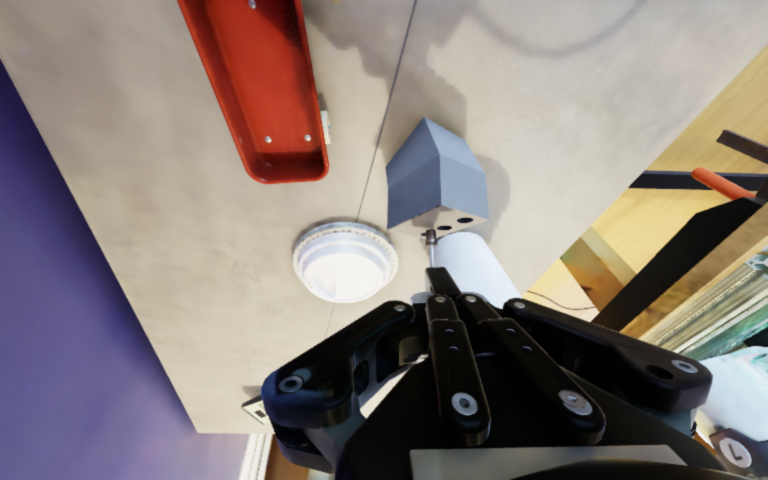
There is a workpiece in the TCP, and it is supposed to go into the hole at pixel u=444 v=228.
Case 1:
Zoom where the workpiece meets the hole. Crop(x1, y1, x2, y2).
crop(380, 190, 480, 290)
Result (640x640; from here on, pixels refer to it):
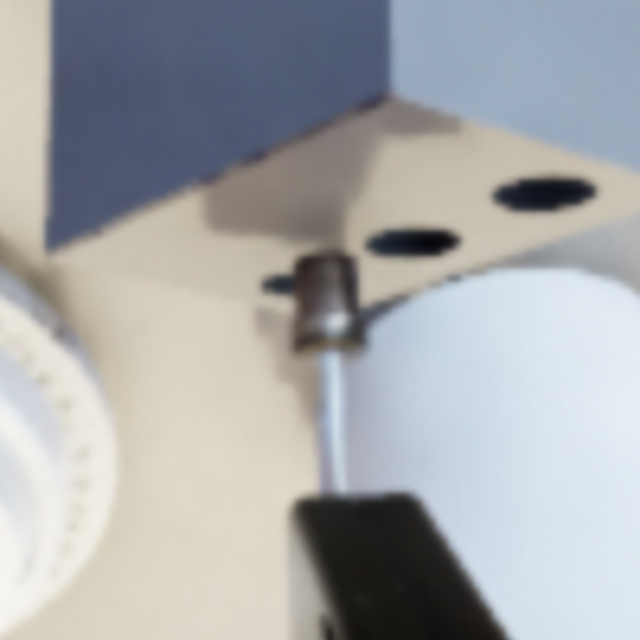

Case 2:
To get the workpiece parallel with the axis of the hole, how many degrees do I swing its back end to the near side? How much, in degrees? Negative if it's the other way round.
-3

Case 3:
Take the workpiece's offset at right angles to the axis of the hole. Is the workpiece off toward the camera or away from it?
toward

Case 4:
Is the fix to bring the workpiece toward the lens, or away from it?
Away from the lens, 3.7 mm.

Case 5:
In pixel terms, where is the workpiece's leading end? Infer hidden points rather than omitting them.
(325, 263)

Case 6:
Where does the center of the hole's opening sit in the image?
(412, 243)

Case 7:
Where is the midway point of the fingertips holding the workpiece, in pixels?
(347, 597)

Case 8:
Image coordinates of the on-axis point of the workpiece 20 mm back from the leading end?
(336, 458)

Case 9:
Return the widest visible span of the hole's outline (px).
98 px

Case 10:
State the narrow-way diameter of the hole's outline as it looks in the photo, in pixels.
31 px

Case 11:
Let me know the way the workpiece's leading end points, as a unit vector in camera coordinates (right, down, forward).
[0.00, -0.94, 0.34]

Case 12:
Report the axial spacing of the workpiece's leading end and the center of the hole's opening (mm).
3.1 mm

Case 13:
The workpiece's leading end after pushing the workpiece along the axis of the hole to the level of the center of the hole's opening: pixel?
(324, 234)

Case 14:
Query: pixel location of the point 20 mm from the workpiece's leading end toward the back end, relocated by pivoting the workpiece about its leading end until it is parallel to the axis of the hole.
(329, 462)

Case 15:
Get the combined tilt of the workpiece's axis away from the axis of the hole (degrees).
4°
